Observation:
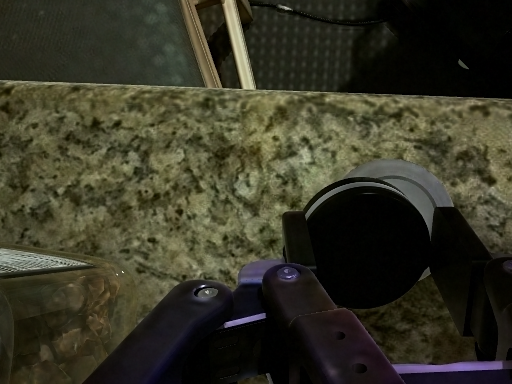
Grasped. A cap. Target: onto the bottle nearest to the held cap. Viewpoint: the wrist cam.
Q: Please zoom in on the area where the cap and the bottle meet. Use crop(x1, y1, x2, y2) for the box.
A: crop(210, 50, 480, 320)
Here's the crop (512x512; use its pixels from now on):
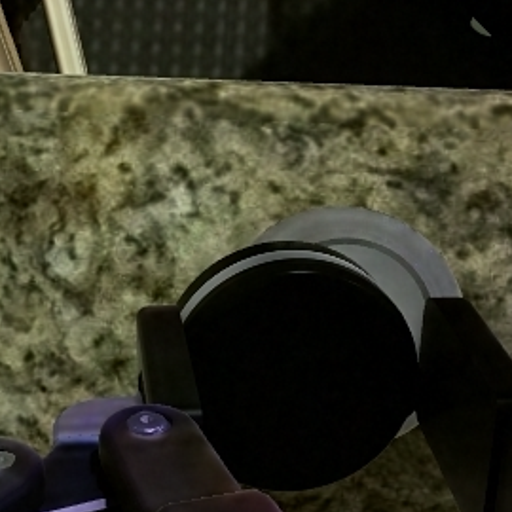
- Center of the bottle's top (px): x=345, y=322
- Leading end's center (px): x=278, y=351
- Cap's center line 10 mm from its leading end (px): x=290, y=375
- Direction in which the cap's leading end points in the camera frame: [-0.03, -0.32, 0.95]
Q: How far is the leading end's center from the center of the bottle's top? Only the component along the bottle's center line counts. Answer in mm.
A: Can't tell exactly from nearly end-on: about 4 to 25 mm. A look from the side would help.
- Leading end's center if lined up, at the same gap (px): x=351, y=320
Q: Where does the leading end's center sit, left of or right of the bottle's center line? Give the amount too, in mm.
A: 12.3 mm left
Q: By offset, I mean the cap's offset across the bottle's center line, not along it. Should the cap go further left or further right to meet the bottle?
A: right
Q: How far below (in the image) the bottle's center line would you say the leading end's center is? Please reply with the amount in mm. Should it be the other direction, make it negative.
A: 5.3
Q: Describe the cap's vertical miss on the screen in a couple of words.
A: Too far down
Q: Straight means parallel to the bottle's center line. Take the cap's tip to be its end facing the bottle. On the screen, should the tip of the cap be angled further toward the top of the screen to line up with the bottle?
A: No
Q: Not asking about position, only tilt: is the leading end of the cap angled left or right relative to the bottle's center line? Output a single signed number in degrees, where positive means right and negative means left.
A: -11
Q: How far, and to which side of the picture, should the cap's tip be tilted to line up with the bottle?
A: 11° to the right
